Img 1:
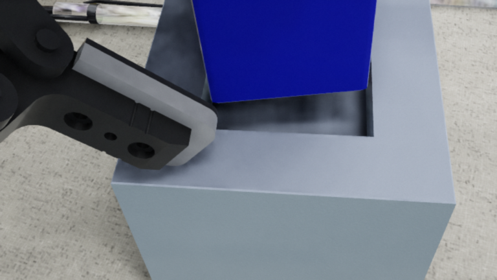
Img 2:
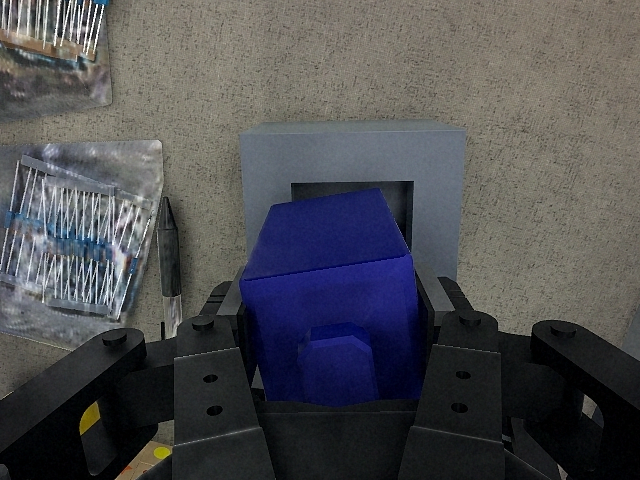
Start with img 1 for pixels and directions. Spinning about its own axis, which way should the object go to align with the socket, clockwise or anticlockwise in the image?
It should go clockwise.

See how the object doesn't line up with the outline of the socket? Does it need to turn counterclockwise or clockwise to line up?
clockwise

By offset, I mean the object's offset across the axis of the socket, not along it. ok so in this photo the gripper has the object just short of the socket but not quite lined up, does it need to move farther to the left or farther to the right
farther to the right

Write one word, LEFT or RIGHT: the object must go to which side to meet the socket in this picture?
RIGHT

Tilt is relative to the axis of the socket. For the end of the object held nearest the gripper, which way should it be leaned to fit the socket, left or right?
right

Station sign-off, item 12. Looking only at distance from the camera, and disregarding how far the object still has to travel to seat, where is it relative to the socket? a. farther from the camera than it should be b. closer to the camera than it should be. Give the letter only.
a

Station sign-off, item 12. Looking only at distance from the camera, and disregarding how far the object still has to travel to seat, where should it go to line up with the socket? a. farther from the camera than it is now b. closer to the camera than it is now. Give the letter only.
b
